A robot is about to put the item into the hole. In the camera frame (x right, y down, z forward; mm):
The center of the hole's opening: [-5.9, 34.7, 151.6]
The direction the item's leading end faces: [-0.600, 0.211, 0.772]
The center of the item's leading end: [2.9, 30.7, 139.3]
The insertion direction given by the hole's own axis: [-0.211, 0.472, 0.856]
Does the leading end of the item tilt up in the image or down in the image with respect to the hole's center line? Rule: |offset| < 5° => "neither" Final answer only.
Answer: Up
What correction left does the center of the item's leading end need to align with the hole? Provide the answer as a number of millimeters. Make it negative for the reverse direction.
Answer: 5.9
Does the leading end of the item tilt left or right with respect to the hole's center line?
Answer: Left
